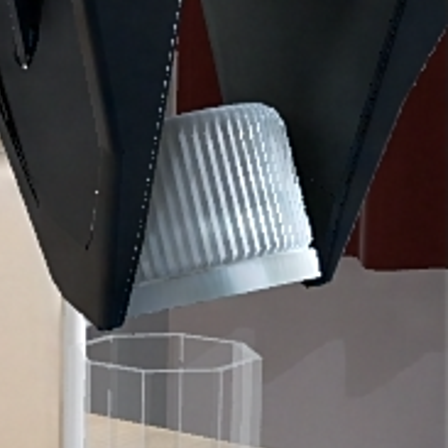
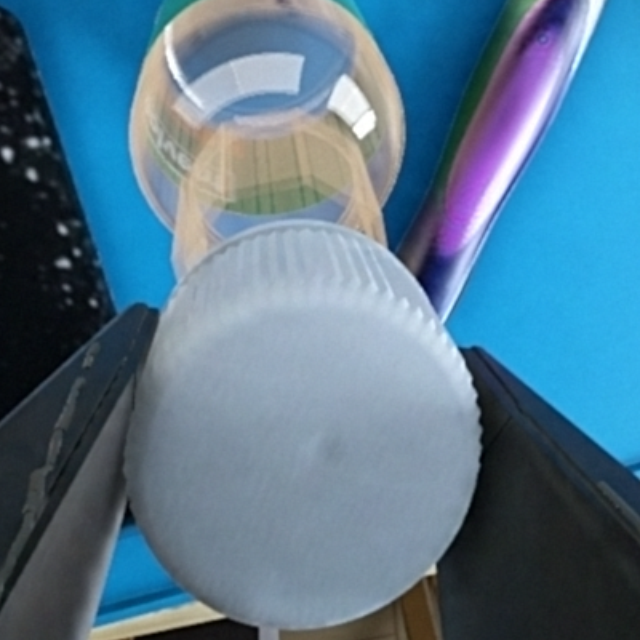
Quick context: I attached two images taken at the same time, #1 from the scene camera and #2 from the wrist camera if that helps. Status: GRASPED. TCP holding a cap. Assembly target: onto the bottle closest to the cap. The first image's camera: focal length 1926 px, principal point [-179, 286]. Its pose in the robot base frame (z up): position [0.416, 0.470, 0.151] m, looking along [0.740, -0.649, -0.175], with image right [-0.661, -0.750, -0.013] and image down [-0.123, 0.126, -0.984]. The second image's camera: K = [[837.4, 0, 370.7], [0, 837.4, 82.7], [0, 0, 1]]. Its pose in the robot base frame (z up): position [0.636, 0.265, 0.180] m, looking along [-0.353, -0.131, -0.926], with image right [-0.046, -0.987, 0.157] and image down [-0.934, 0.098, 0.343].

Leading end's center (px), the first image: [201, 301]
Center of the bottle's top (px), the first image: [163, 352]
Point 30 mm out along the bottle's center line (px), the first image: [167, 134]
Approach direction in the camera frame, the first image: [0.01, 0.98, 0.18]
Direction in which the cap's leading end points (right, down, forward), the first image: [0.21, 0.98, -0.05]
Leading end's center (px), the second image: [296, 358]
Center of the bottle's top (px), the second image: [285, 274]
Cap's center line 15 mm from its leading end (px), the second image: [303, 418]
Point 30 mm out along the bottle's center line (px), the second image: [307, 469]
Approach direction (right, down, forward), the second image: [-0.16, -0.34, 0.93]
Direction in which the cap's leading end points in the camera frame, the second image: [-0.13, -0.05, 0.99]
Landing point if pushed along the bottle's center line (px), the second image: [291, 317]
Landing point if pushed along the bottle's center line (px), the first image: [200, 358]
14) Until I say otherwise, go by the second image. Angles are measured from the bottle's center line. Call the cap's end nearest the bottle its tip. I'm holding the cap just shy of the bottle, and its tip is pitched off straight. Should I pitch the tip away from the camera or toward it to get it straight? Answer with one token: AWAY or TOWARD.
TOWARD
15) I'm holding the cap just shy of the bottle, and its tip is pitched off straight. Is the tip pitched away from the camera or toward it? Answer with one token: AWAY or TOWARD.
AWAY
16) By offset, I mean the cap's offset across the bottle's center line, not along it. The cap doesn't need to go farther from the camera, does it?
No, it doesn't.
